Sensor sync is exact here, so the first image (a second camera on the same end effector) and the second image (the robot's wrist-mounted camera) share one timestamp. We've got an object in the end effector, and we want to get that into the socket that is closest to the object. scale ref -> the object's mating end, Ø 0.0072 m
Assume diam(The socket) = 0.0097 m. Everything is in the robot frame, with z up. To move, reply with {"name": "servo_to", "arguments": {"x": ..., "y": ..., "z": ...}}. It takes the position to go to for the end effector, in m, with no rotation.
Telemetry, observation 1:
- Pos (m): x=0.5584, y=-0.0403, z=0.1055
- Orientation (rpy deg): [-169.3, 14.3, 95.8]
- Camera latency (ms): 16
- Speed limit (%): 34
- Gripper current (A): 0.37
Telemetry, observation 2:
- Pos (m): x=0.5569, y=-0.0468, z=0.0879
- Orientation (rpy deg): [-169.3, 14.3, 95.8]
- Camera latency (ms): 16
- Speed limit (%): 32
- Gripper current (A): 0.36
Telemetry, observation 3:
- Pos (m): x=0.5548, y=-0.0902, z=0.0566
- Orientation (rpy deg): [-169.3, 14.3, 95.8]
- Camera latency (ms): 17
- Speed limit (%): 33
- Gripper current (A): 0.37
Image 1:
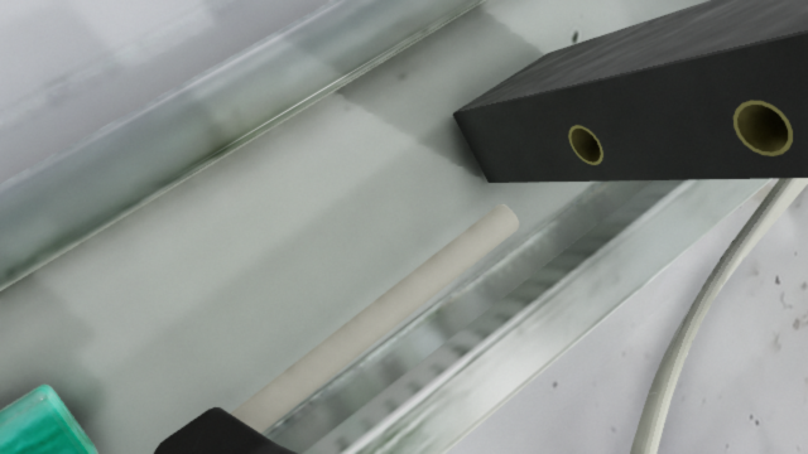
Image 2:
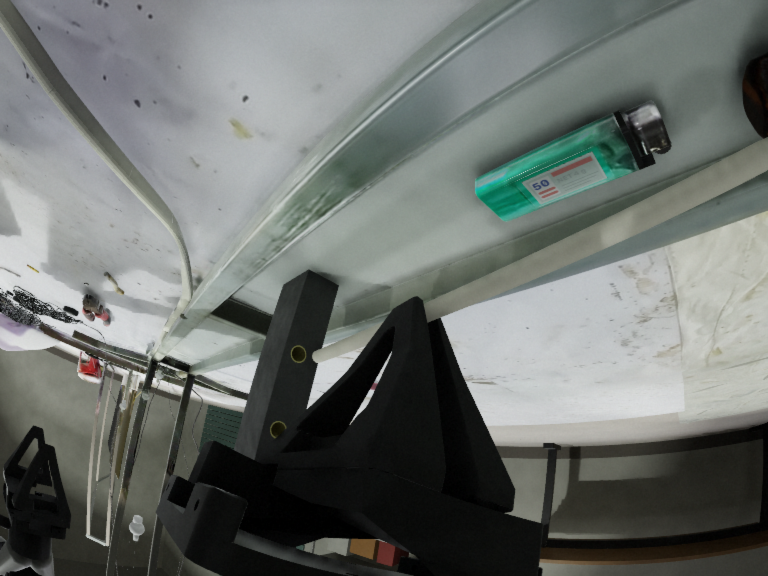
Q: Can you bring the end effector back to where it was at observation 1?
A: {"name": "servo_to", "arguments": {"x": 0.5584, "y": -0.0403, "z": 0.1055}}

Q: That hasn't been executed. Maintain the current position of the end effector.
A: {"name": "servo_to", "arguments": {"x": 0.5548, "y": -0.0902, "z": 0.0566}}

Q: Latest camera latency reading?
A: 17 ms
